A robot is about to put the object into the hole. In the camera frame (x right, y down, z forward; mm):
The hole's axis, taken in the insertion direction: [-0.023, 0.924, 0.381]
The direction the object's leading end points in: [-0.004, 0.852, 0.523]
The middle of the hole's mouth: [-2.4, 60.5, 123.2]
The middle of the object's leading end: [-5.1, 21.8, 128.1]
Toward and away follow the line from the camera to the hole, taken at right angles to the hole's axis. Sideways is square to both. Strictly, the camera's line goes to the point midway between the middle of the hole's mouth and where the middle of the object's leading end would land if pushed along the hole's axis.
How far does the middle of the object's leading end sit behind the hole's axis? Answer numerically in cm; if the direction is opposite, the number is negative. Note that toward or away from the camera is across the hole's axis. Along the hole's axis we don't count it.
1.93

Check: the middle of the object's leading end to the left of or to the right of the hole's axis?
left

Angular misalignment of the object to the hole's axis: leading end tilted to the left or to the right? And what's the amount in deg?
1.2° right

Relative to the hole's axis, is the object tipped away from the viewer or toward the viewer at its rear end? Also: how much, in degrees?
9.2° toward
